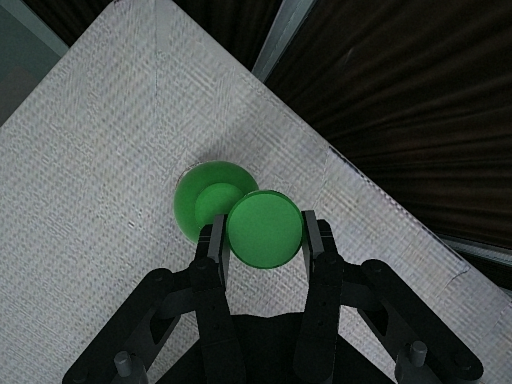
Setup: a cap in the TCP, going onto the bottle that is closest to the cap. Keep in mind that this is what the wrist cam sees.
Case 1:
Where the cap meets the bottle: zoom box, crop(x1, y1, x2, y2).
crop(180, 130, 370, 320)
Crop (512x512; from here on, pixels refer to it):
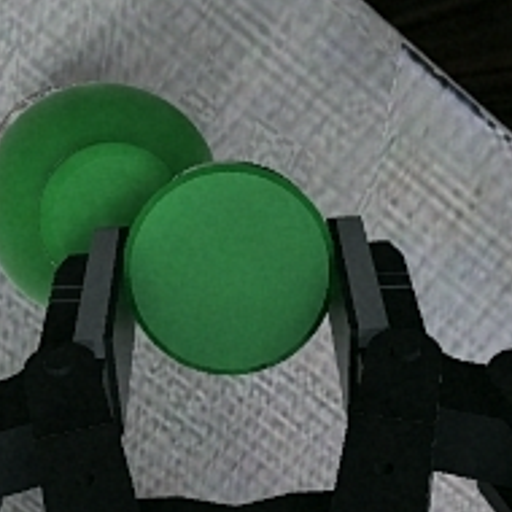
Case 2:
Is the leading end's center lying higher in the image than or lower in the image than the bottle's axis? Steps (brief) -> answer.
Leading end at [229, 258], bottle at [113, 217]
Gap along the axis ≈ 24.3 mm
Pushed straight on, it lands at [211, 245]
Its miss has a component of 29.6 px toward the bottom of the picture
Scale that way ≈ 4.45 px/mm
Offset = 29.6 / 4.45 = 6.7 mm
=> lower
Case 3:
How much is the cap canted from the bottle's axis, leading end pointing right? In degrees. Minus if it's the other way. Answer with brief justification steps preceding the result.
Leading end at [229, 258]
10 mm back along its center line: [229, 265]
If it were straight, that would be at [237, 264]
The difference has a component of 8.4 px left
At about 5.1 px/mm, that's 8.4 / 5.1 = 1.6 mm
Its rear end leans asin(1.6 / 10) = 9° that way, so its leading end points right
=> +9
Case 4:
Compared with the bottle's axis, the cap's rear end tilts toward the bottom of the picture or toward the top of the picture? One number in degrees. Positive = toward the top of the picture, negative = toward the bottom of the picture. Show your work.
Leading end at [229, 258]
10 mm back along its center line: [229, 265]
If it were straight, that would be at [237, 264]
The difference has a component of 0.7 px toward the bottom of the picture
At about 5.15 px/mm, that's 0.7 / 5.15 = 0.1 mm
Its rear end leans asin(0.1 / 10) = 1° that way, so its leading end points toward the top of the picture
=> -1
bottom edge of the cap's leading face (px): [229, 356]
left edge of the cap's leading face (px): [130, 258]
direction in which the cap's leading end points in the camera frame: [0.02, -0.05, 1.00]
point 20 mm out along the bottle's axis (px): [119, 225]
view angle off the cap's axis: 8°
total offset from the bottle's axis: 23.0 mm
